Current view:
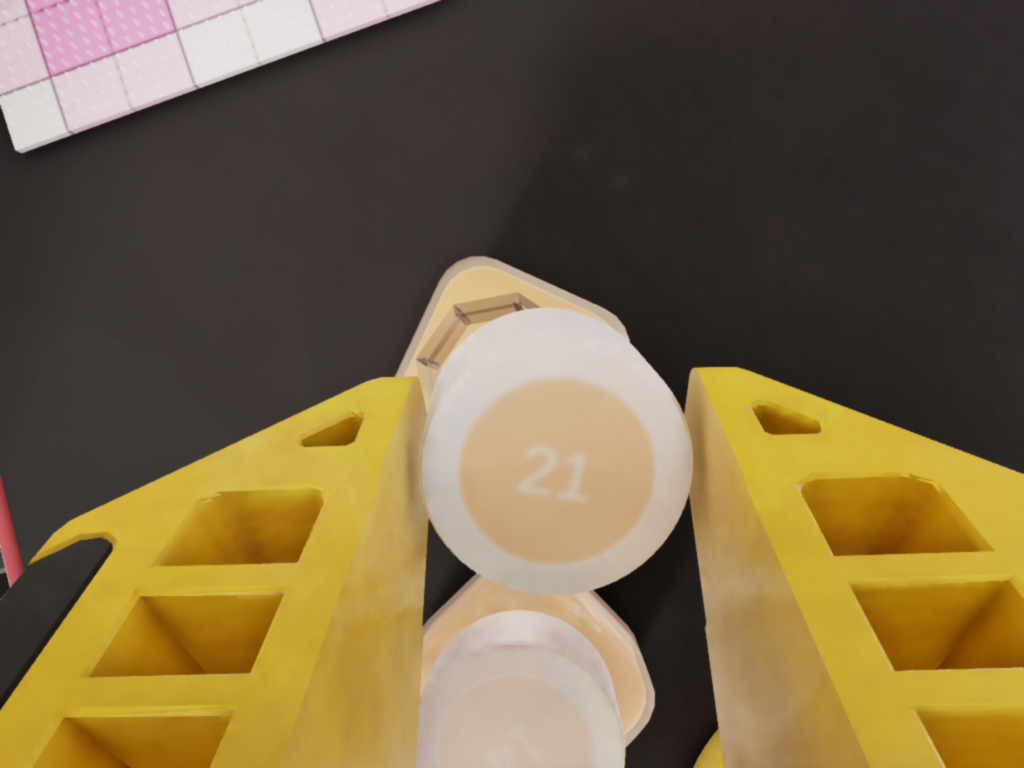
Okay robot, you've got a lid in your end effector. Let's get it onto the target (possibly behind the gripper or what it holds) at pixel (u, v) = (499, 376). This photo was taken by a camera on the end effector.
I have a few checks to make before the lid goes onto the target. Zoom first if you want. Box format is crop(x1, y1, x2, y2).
crop(390, 190, 790, 590)
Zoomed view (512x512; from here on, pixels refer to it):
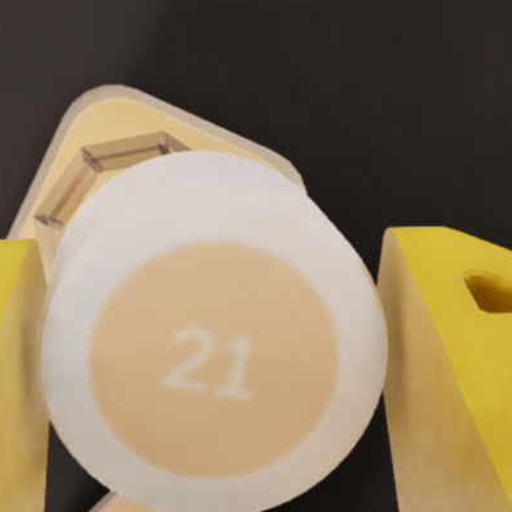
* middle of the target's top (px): (140, 239)
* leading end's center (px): (198, 296)
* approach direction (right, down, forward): [0.05, 0.03, 1.00]
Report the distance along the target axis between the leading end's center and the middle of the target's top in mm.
Hard to tell from nearly end-on: about 0 to 12 mm. A side view would settle it.
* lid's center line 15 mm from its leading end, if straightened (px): (196, 299)
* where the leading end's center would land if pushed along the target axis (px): (198, 295)
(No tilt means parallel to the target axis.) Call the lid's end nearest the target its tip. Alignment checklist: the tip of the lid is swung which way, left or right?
left
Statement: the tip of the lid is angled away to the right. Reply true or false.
false
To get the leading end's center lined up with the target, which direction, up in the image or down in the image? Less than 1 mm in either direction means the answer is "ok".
up
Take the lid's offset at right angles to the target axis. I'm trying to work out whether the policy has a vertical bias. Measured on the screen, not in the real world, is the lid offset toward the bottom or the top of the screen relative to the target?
Bottom
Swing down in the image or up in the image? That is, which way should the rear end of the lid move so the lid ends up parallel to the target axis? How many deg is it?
up, 15°
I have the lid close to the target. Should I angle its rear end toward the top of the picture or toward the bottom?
Top
